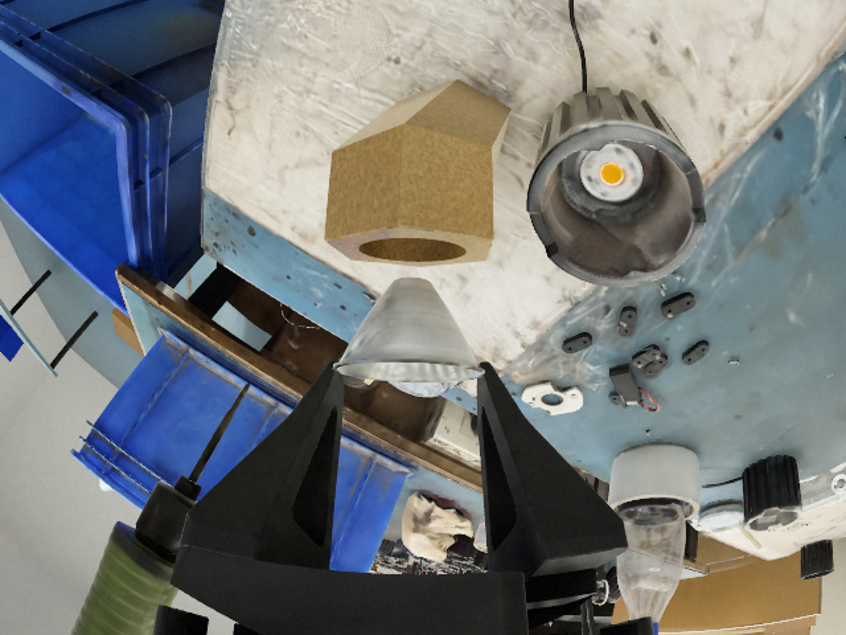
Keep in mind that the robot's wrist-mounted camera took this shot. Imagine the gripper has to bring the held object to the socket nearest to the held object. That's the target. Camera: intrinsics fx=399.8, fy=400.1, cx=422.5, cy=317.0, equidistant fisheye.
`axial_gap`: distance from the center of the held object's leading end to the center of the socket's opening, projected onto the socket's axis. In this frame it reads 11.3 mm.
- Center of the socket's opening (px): (412, 251)
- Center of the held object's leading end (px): (412, 284)
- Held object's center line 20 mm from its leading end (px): (409, 341)
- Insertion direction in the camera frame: [0.03, -1.00, 0.05]
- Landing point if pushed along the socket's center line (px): (412, 252)

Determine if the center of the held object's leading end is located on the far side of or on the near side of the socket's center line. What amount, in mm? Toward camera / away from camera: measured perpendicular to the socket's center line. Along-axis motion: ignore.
1.6 mm to the far side

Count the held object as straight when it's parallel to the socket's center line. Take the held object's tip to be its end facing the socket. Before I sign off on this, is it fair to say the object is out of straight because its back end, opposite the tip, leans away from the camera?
No

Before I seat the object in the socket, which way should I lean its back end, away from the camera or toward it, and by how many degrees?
Away from the camera, by 12 degrees.
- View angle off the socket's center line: 77°
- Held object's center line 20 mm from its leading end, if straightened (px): (410, 342)
